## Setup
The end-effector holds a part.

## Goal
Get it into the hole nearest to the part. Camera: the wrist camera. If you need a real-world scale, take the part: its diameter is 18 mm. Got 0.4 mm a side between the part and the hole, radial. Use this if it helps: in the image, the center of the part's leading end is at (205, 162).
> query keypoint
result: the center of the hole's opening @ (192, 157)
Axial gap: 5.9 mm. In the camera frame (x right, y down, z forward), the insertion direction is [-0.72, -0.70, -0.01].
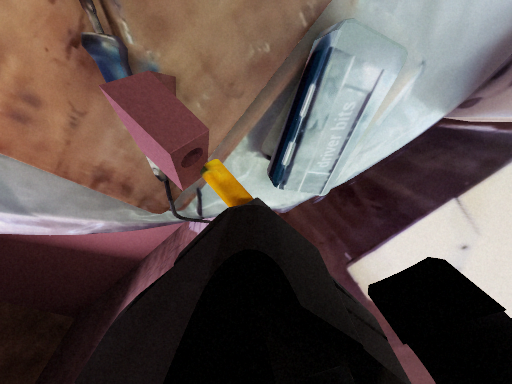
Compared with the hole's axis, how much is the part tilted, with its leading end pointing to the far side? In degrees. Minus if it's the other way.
4
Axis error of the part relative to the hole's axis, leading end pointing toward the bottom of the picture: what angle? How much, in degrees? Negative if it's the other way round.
-4
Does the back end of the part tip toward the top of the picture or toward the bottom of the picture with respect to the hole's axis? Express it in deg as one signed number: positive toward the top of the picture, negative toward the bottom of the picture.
-4
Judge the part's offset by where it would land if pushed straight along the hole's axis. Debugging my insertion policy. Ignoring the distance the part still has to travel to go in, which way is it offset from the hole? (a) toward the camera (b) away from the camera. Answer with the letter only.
b
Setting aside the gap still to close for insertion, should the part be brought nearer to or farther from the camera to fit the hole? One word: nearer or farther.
nearer
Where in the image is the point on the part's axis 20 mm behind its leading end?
(222, 181)
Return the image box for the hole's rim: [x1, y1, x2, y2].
[181, 147, 203, 167]
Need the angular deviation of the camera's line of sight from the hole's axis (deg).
66°
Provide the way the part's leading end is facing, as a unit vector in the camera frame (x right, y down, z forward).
[-0.67, -0.74, 0.08]
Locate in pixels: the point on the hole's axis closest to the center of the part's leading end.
(198, 163)
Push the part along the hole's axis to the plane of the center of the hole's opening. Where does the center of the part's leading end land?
(200, 157)
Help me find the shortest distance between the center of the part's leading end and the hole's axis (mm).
9 mm
